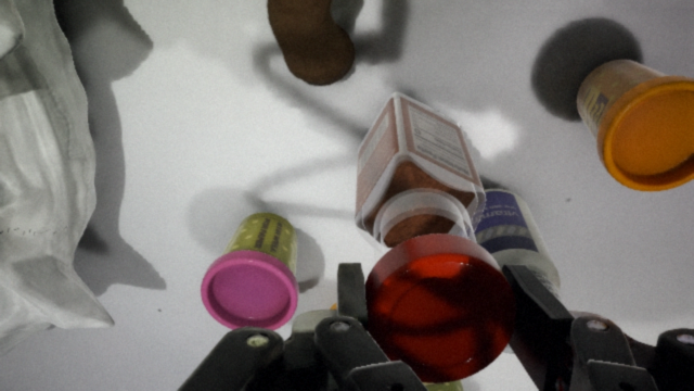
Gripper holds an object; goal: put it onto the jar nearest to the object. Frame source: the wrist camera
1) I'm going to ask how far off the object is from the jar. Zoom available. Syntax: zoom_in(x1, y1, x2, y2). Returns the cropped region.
zoom_in(280, 80, 580, 380)
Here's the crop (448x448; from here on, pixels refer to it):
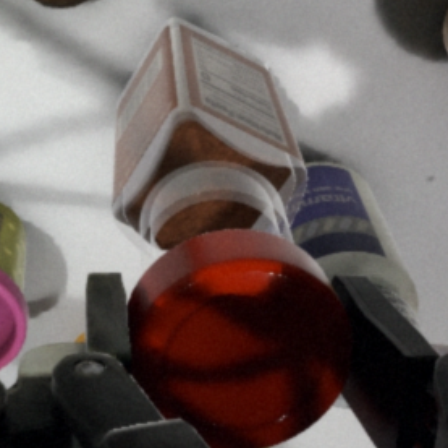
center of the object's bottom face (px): [228, 324]
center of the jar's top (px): [216, 256]
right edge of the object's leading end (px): [334, 305]
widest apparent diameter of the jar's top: 154 px
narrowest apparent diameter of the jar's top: 124 px
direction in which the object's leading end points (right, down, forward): [-0.04, -0.36, 0.93]
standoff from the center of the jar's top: 33.9 mm
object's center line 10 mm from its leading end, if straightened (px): [234, 358]
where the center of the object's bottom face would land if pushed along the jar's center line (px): [215, 233]
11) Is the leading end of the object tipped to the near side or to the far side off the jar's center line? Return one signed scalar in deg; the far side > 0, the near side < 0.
8
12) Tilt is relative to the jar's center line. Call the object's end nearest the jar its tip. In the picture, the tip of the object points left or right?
left
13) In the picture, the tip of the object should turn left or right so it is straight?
right
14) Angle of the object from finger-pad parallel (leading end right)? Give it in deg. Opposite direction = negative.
0
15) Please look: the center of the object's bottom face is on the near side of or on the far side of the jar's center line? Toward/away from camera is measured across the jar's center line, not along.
near side
